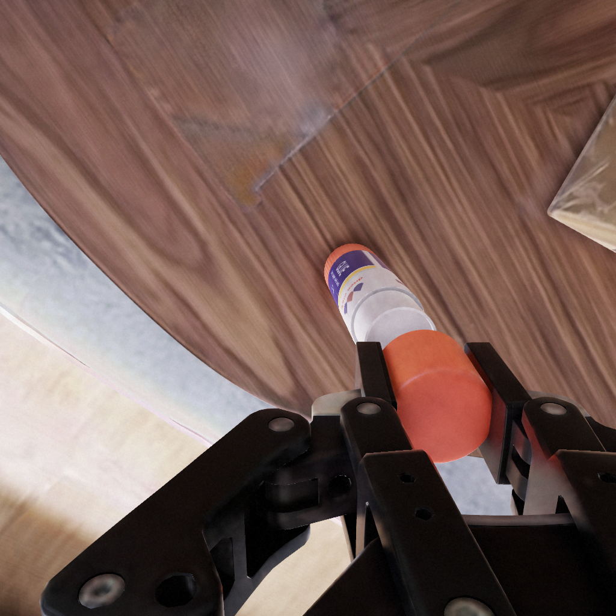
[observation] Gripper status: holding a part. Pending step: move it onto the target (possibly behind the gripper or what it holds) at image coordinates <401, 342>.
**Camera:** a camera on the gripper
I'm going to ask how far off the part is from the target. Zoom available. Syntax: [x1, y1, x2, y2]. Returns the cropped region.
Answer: [330, 270, 490, 430]
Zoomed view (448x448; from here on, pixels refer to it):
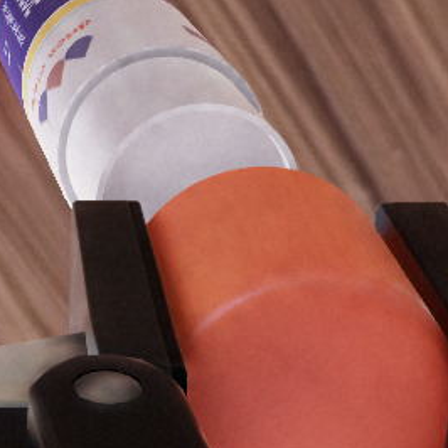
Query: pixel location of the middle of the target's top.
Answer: [198, 203]
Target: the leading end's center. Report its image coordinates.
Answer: [254, 289]
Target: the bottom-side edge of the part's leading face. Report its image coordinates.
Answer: [246, 407]
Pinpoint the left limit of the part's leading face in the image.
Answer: [121, 290]
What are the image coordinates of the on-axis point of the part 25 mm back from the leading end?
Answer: [310, 411]
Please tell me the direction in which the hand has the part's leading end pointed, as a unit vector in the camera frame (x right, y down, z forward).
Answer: [-0.01, -0.32, 0.95]
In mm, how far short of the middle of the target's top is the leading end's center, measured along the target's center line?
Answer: 21.1 mm
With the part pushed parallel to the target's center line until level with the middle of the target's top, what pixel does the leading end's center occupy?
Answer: [203, 215]
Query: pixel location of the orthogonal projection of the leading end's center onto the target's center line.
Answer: [248, 276]
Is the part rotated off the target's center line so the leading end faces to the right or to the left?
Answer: Right
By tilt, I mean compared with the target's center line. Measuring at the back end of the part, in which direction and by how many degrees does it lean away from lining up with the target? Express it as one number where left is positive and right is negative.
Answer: +4°
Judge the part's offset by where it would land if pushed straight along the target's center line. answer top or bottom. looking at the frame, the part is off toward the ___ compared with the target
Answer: bottom
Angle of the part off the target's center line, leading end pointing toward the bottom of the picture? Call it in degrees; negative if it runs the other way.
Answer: -1
